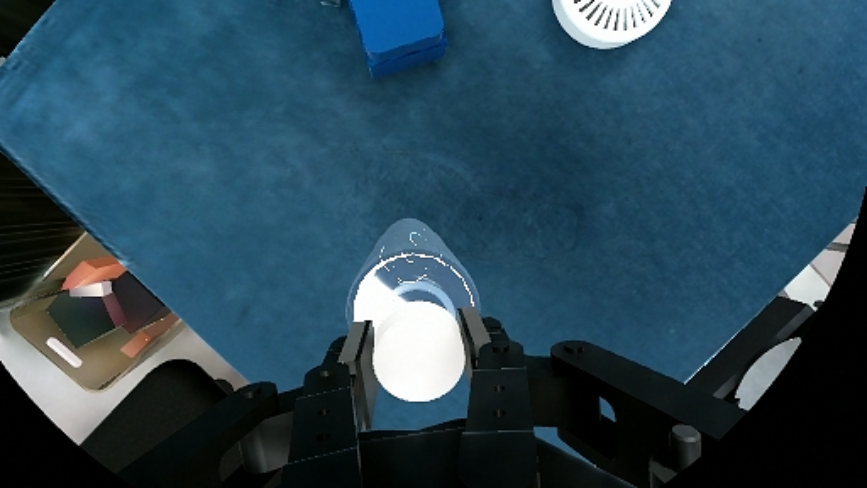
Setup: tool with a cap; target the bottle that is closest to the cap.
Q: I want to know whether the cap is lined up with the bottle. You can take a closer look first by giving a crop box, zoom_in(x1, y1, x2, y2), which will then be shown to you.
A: zoom_in(330, 230, 520, 420)
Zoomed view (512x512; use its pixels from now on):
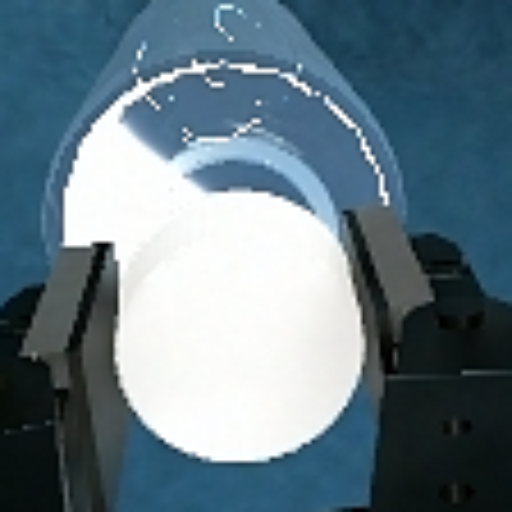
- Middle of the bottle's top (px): x=234, y=245
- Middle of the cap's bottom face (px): x=237, y=302
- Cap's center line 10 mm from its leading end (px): x=239, y=336
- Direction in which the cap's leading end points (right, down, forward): [-0.06, -0.23, 0.97]
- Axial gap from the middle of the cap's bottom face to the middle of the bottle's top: 16 mm
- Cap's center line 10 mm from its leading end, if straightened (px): x=238, y=327
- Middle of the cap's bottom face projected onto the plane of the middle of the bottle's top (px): x=235, y=266
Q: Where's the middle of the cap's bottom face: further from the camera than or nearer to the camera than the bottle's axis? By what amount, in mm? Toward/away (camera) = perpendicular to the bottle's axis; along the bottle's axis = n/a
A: 3 mm further
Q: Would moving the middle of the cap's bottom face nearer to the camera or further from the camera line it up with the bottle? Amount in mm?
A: 3 mm nearer
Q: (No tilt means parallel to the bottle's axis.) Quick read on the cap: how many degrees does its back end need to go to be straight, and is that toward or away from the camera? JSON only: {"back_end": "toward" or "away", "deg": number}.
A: {"back_end": "toward", "deg": 7}
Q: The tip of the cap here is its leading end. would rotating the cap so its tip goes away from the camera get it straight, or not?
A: yes
